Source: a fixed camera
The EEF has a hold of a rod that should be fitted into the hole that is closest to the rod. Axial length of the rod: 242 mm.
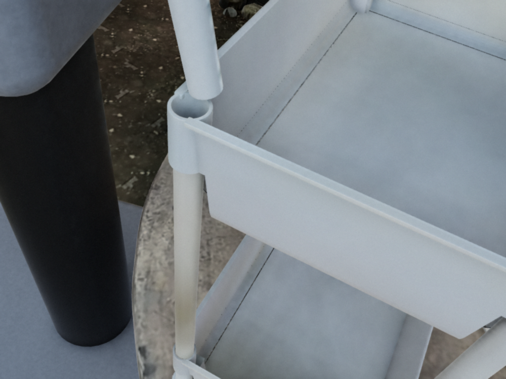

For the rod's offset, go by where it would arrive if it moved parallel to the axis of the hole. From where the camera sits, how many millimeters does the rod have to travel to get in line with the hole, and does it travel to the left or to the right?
6.0 mm, to the left
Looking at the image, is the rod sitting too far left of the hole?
No
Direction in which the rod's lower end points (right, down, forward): [0.08, 0.63, 0.77]
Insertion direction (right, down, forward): [-0.11, 0.64, 0.76]
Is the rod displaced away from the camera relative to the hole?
Yes
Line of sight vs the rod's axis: 52 degrees
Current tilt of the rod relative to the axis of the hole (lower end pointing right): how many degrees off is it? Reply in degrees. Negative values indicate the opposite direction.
11
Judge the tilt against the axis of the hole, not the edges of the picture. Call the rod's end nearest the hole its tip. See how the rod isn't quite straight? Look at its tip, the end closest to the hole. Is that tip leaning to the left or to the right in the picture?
Right
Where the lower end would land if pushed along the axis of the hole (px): (205, 94)
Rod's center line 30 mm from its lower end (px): (193, 23)
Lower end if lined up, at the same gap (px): (190, 99)
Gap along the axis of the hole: 2.8 mm
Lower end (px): (205, 88)
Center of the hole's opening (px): (190, 105)
